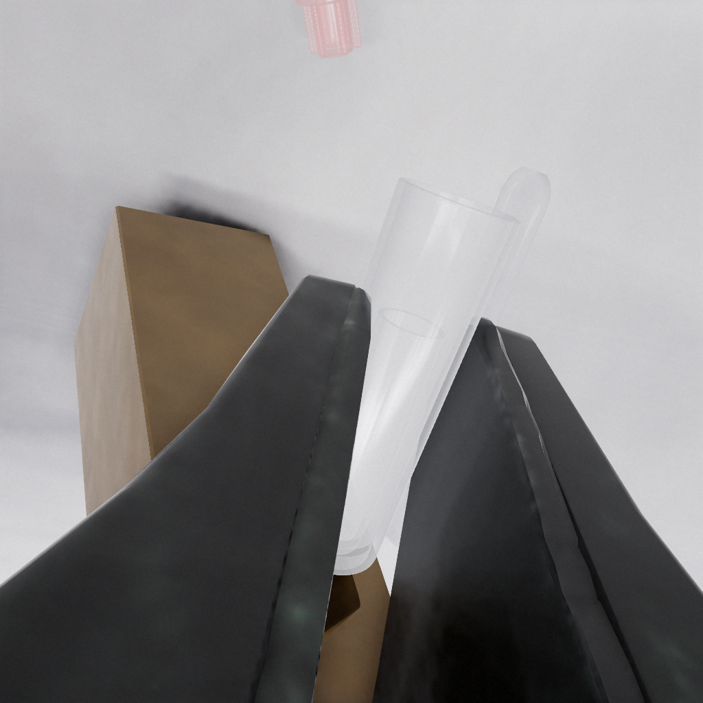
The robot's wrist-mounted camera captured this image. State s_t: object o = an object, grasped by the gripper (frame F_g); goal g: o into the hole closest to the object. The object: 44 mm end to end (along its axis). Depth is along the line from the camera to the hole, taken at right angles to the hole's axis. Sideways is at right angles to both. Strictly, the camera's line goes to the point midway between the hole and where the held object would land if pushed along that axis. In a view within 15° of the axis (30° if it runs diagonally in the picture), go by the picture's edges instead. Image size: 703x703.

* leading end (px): (340, 536)
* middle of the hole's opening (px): (296, 592)
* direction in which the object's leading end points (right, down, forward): [-0.31, 0.88, 0.35]
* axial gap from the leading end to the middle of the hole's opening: 15.0 mm
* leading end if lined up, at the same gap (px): (351, 545)
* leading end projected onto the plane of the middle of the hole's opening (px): (287, 584)
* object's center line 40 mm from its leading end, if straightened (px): (597, 307)
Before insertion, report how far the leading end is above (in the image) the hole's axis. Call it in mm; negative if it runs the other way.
+1.6
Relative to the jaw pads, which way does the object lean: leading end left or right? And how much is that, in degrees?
left, 1 degree
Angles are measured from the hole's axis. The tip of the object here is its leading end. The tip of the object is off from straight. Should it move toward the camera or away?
away
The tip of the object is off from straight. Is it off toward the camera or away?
toward
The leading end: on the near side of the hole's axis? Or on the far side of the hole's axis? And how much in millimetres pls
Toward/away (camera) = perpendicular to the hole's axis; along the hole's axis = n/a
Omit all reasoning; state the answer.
near side, 0.4 mm
